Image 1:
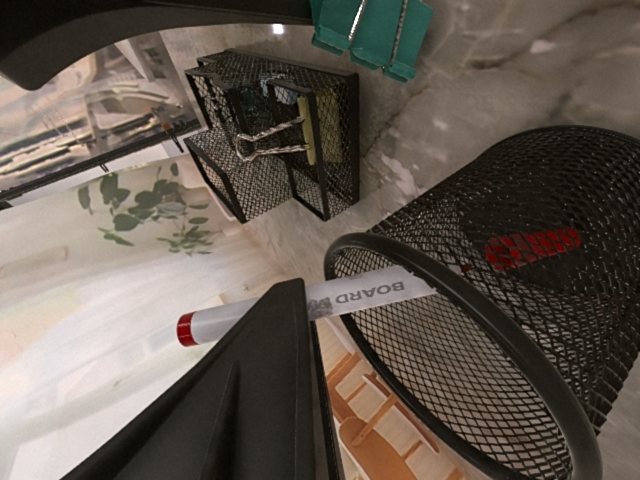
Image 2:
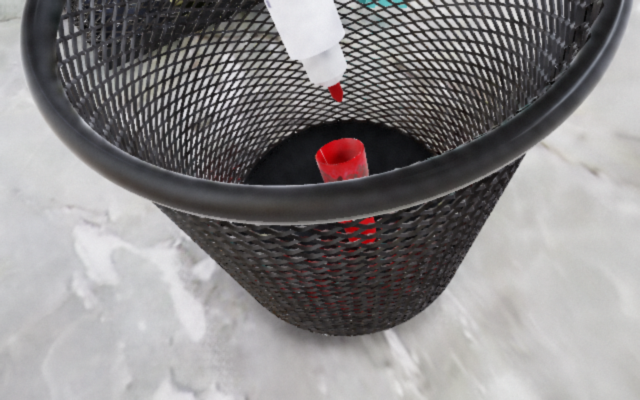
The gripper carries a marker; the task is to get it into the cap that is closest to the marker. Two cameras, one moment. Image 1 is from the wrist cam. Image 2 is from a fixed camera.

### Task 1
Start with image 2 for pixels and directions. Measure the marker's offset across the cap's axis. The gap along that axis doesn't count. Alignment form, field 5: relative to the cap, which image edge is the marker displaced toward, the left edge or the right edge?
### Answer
Right edge
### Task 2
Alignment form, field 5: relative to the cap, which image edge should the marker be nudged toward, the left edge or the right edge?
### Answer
Left edge
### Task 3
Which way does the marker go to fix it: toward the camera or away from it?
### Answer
Away from the camera, 4 mm.
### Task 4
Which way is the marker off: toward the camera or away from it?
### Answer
Toward the camera, 4 mm.
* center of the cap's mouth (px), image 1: x=497, y=253
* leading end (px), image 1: x=472, y=266
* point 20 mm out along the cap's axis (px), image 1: x=453, y=263
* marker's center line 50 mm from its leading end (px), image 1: x=347, y=294
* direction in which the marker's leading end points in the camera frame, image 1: [0.97, -0.23, -0.03]
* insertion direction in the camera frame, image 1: [0.98, -0.19, 0.10]
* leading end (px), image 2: x=340, y=102
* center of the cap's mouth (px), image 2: x=339, y=151
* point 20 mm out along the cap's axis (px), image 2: x=321, y=84
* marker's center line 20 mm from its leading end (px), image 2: x=308, y=24
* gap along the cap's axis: 16 mm
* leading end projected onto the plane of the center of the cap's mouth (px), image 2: x=353, y=154
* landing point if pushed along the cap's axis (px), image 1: x=508, y=258
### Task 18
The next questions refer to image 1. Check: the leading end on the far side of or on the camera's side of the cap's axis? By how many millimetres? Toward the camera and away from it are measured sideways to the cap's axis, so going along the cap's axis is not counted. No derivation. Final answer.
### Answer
camera's side, 4 mm
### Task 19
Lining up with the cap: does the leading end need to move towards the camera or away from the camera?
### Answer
away
